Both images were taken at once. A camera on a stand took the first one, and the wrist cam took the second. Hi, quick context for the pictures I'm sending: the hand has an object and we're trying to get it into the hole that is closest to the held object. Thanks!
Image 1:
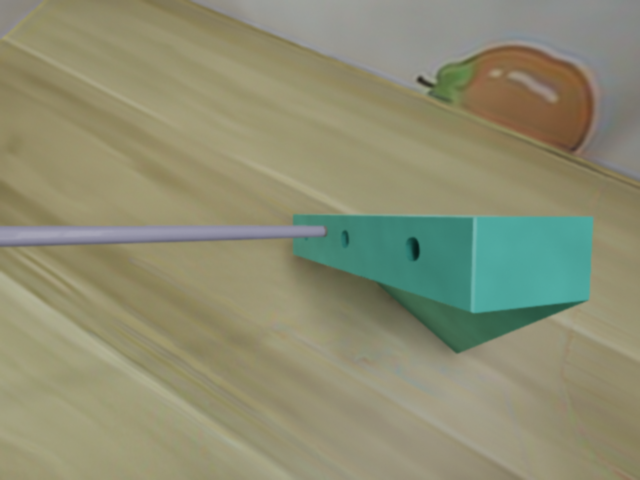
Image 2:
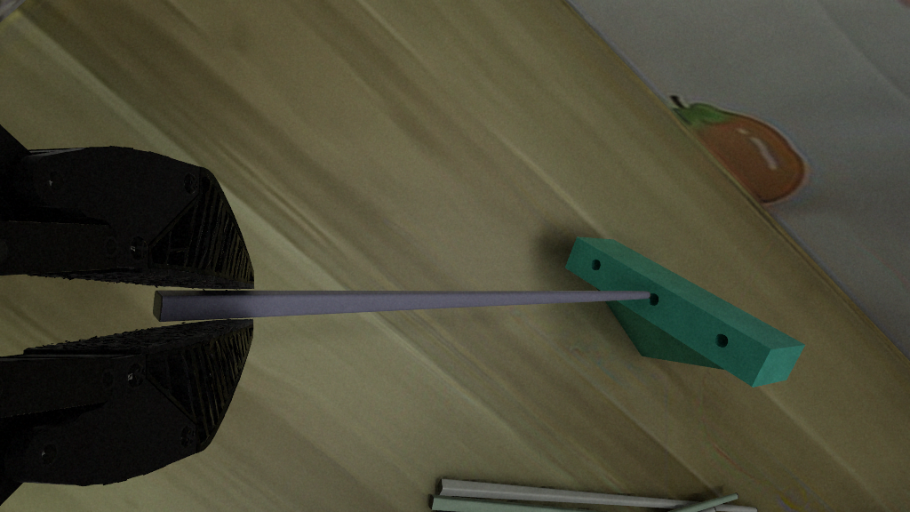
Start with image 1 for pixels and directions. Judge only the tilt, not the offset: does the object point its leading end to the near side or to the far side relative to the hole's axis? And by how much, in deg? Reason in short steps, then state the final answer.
If it were straight, the object would be seen about 68° from end-on
It's seen about 67° from end-on
Its tail end leans 68 - 67 = 1° to the near side, so its leading end points to the far side
=> Far side, 1°

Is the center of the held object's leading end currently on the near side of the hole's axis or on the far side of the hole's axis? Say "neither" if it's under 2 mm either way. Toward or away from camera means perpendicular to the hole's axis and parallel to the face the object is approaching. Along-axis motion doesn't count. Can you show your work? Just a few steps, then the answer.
Image 1: leading end at (325,231), hole at (344,239)
Image 2: leading end at (647,294), hole at (653,299)
Let g be the gap along the axis, d the offset away from image 1's camera, and s the offset downward in image 1
s ≈ -3.0 mm
In image 1 it looks 6.7 mm out along the axis: 0.91 g + 0.42 d = 6.7
In image 2 it looks 2.7 mm out along the axis: 0.55 g + 0.75 d + 0.37 s = 2.7
Solving: g = 7.6 mm, d = -0.5 mm
=> neither
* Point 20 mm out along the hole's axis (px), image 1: (292,240)
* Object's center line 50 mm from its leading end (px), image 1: (176,233)
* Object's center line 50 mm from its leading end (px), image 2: (587,296)
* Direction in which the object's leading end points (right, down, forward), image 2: [0.76, 0.03, 0.64]
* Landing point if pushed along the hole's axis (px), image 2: (655,294)
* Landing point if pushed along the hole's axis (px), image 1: (345,230)

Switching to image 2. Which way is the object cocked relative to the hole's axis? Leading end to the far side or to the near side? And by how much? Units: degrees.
0°
